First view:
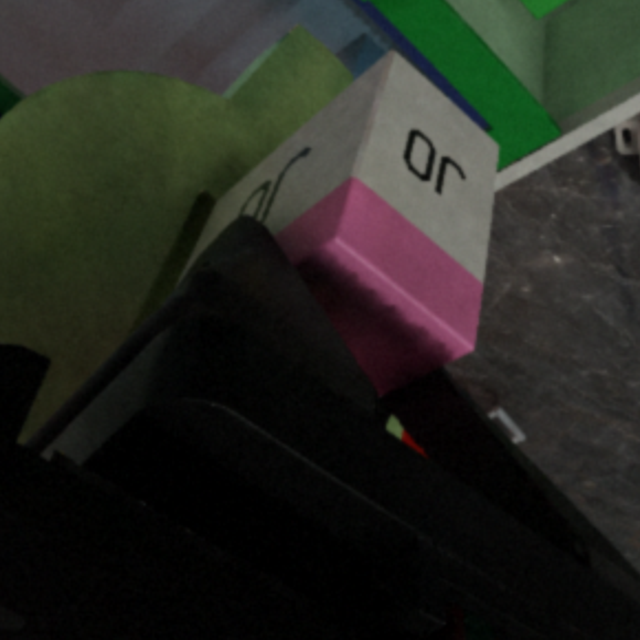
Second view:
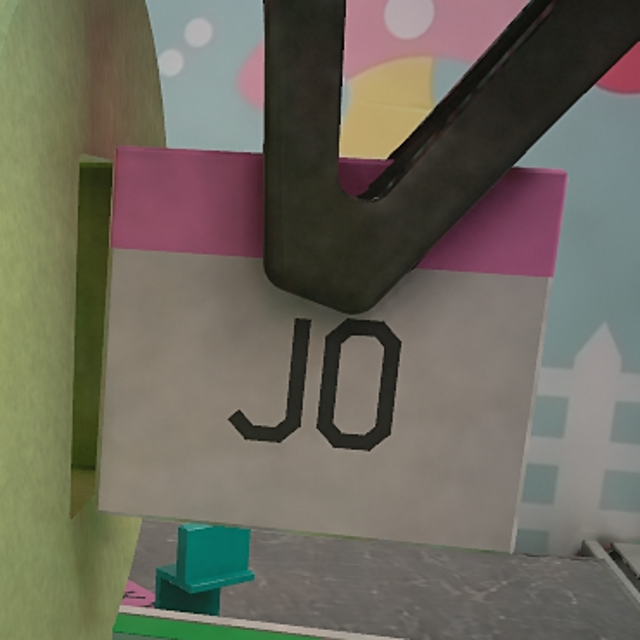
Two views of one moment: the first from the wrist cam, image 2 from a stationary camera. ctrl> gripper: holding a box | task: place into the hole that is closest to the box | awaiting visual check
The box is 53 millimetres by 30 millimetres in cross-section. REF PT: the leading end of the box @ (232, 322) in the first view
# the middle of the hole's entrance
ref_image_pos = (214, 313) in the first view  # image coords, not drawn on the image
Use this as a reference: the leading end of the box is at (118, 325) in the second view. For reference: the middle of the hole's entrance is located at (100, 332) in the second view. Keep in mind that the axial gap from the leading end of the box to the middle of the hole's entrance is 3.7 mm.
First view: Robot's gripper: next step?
Swing the box's back end 4 deg toward the bottom of the picture, pivoting on its leading end. Shift the box 3.5 mm toward the top of the picture. Then slide it straight in.

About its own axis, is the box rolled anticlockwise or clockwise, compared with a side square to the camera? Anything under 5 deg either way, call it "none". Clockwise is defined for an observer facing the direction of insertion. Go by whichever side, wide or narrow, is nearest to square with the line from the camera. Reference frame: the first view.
Anticlockwise

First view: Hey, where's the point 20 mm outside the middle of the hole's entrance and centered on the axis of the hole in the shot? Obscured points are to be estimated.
(273, 280)

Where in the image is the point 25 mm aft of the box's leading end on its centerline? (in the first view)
(305, 272)

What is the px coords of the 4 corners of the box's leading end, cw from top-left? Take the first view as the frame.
(216, 200), (313, 275), (251, 459), (130, 380)

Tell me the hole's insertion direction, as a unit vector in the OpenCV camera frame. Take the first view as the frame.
[-0.62, 0.38, 0.68]

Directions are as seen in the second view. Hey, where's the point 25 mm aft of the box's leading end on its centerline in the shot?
(279, 338)

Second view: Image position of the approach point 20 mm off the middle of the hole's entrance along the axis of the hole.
(224, 340)

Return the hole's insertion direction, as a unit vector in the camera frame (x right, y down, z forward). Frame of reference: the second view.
[-0.97, -0.08, 0.21]

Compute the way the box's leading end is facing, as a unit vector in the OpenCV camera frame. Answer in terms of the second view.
[-0.99, -0.09, 0.13]

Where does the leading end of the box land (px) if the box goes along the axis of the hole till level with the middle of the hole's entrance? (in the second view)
(95, 324)

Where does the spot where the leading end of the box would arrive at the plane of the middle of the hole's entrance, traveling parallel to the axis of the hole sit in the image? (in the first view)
(222, 327)

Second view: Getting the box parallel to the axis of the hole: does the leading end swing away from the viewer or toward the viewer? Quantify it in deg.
4 deg away

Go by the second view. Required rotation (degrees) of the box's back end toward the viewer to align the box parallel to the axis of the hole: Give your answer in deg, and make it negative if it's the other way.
4
